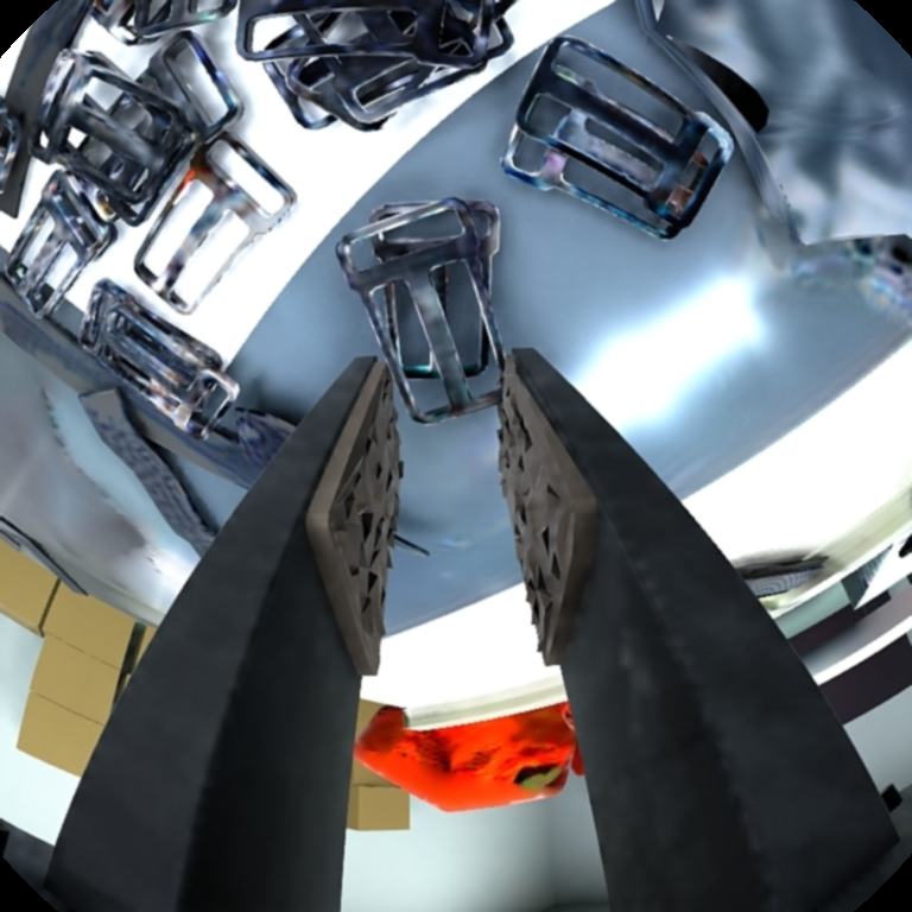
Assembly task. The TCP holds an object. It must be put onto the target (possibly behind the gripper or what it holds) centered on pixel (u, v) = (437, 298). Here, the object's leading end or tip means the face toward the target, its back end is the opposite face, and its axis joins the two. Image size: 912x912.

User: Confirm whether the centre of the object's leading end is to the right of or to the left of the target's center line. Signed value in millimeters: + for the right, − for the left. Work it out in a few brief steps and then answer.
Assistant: Leading end at [433, 316], target at [437, 298]
Gap along the axis ≈ 7.2 mm
Pushed straight on, it lands at [433, 299]
Its miss has a component of 3.8 px to the left
Scale that way ≈ 5.55 px/mm
Offset = 3.8 / 5.55 = 0.7 mm
Answer: -0.7
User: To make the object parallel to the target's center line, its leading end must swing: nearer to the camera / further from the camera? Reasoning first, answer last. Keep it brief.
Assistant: If it were straight, the object would be seen about 25° from end-on
It's seen about 10° from end-on
Its back end leans 25 - 10 = 15° nearer to the camera, so its leading end points further from the camera
Answer: Nearer
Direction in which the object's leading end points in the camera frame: [-0.04, -0.49, 0.87]
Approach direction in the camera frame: [-0.03, -0.70, 0.71]
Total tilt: 15°
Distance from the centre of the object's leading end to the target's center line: 0.7 mm
